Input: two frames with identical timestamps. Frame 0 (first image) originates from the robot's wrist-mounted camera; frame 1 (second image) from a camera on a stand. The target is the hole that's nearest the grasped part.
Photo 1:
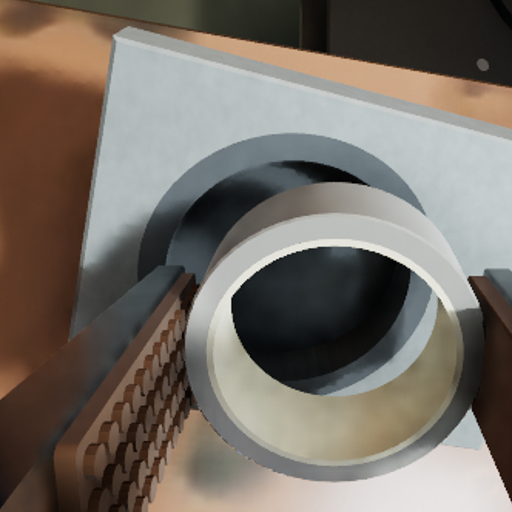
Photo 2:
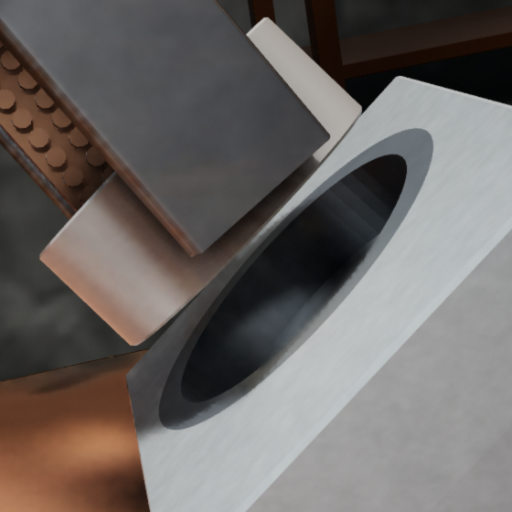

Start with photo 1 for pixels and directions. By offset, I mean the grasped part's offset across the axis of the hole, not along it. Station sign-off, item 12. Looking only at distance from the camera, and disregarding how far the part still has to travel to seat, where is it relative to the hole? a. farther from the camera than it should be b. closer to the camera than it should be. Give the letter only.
a
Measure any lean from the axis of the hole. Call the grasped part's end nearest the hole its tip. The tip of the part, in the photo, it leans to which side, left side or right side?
right
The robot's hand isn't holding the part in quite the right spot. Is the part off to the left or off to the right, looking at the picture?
It's off to the right.
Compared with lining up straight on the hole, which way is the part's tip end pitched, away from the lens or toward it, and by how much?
Away from the lens, 5°
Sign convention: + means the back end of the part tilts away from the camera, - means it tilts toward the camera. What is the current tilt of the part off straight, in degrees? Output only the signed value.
-5
